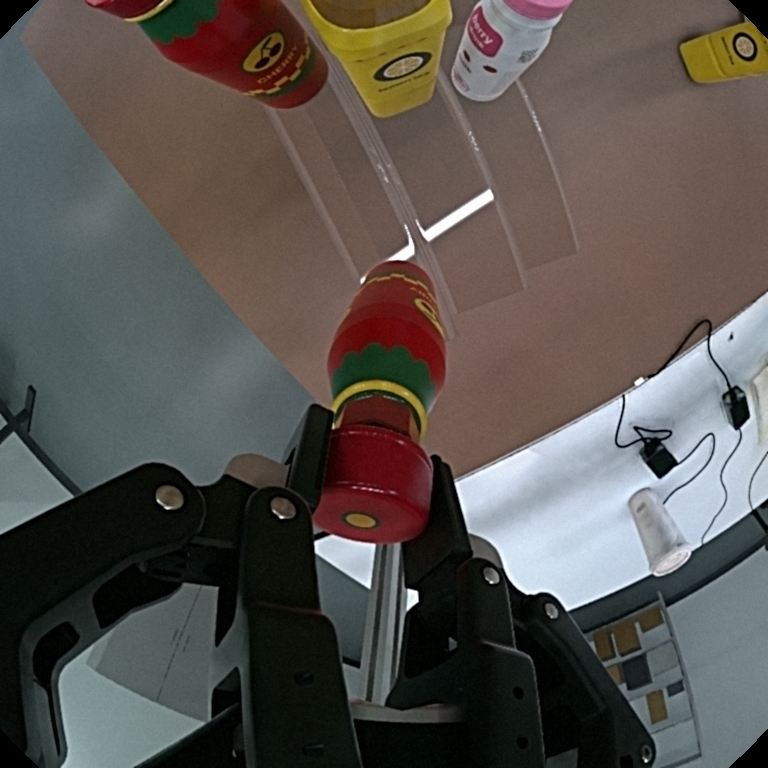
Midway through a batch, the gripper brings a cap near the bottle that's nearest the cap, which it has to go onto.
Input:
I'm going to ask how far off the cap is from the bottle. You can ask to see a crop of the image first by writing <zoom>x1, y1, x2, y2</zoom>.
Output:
<zoom>260, 320, 480, 540</zoom>
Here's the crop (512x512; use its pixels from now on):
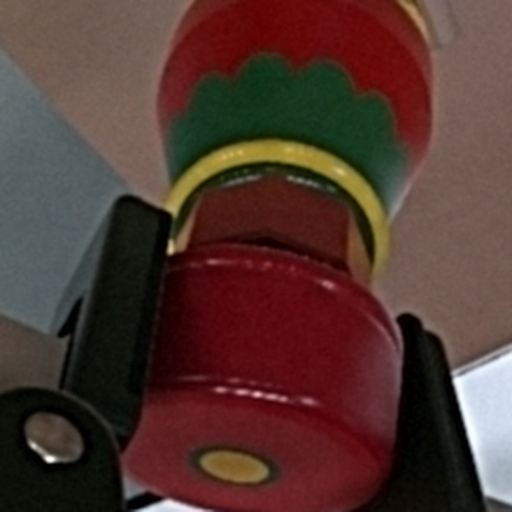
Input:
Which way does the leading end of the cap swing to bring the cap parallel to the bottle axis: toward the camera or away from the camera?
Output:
Away
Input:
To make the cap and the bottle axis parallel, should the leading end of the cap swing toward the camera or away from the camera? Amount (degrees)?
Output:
Away, 12°
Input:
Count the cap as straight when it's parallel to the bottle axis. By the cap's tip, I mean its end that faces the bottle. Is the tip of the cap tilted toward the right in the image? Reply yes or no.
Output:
yes
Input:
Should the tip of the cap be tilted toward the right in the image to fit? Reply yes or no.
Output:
no
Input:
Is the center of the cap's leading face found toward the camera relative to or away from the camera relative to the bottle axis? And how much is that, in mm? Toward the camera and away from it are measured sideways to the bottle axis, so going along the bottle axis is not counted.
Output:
Toward, 7 mm
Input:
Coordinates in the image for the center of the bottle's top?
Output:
(263, 313)
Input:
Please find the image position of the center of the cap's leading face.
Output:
(259, 333)
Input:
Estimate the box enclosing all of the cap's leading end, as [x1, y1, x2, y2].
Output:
[120, 239, 403, 405]
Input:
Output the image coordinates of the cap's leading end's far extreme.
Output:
(249, 401)
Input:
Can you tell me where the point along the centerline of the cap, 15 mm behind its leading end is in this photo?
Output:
(239, 438)
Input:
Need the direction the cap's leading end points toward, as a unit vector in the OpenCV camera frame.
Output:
[0.13, -0.67, 0.73]
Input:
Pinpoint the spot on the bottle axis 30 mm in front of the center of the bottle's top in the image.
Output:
(236, 484)
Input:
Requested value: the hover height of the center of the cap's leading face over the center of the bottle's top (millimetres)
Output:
11 mm
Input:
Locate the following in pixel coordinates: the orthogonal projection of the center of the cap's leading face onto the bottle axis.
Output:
(254, 370)
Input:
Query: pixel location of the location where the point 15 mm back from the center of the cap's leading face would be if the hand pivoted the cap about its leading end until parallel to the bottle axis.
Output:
(245, 423)
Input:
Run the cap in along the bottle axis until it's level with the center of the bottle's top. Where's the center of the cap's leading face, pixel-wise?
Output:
(268, 277)
